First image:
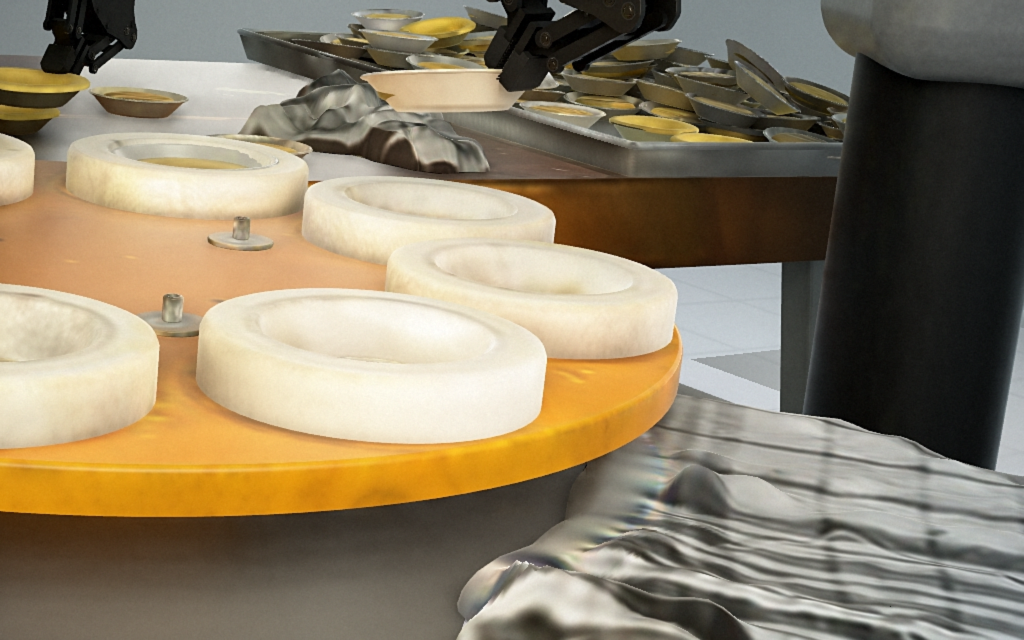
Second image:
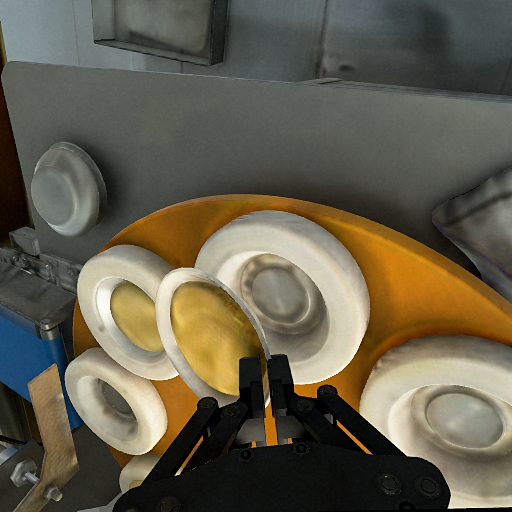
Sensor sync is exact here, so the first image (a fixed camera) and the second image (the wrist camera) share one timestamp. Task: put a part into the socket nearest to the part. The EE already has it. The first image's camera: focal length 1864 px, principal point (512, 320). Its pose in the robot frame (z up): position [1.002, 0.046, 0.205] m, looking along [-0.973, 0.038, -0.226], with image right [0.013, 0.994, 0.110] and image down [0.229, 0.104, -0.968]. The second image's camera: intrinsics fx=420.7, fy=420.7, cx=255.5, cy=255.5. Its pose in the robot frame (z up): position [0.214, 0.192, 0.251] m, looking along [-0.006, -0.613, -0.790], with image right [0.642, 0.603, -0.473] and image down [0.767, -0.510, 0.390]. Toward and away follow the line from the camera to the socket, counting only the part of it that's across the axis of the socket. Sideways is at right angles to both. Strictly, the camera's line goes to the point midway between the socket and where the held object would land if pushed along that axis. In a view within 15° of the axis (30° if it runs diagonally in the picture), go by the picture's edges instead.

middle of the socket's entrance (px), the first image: (431, 201)
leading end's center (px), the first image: (452, 110)
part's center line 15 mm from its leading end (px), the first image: (451, 73)
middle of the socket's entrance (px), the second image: (268, 310)
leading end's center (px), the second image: (229, 330)
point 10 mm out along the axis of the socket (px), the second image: (260, 319)
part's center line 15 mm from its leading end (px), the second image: (206, 345)
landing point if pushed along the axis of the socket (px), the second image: (264, 294)
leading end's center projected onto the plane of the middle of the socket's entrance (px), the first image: (443, 199)
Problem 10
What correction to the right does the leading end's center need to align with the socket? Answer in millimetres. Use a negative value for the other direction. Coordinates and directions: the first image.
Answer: -4.8
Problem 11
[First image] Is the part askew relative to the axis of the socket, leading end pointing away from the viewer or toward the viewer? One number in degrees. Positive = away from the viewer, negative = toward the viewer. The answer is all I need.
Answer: -9
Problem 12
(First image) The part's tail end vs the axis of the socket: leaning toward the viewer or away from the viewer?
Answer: away
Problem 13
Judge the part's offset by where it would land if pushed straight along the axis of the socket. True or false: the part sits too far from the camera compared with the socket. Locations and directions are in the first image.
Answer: True
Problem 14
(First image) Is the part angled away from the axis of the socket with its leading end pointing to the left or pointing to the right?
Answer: right
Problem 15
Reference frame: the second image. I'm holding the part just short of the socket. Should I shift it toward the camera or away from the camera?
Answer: I should shift it away from the camera.
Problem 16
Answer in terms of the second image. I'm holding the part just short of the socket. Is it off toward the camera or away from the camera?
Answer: It's off toward the camera.
